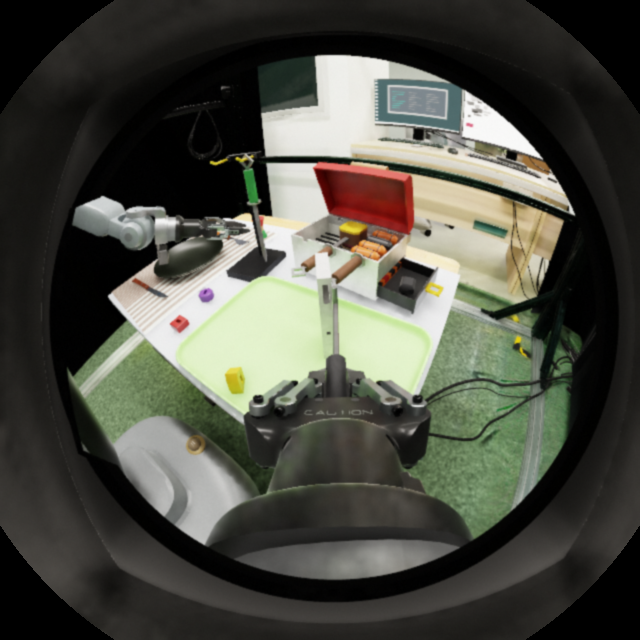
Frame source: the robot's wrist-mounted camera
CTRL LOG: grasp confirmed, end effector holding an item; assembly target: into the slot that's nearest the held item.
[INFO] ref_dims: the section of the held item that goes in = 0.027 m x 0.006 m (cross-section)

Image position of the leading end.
(335, 295)

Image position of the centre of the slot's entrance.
(326, 294)

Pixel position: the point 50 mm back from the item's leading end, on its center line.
(335, 323)

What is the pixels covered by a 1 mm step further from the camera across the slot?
0.7

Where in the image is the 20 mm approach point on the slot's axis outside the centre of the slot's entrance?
(327, 305)

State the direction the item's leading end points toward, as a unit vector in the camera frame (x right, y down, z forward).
[0.04, -0.64, 0.77]

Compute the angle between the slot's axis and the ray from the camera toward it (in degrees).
39°

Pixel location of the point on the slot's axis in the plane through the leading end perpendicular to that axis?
(326, 296)

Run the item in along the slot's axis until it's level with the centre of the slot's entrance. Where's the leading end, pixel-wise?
(334, 293)

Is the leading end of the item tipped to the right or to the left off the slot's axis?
Right

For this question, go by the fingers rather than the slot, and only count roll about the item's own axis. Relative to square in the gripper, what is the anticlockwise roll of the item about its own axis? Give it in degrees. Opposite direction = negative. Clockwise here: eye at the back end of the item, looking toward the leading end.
4

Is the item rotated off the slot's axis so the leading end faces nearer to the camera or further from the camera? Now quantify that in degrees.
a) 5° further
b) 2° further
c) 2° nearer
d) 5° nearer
a

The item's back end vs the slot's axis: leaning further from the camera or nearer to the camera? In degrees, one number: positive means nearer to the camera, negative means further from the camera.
5

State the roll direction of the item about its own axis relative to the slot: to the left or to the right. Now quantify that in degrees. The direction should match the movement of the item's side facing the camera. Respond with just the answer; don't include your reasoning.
Left, 2°

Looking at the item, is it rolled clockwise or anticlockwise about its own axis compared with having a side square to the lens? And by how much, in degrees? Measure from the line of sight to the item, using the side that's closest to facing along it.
Anticlockwise, 3°
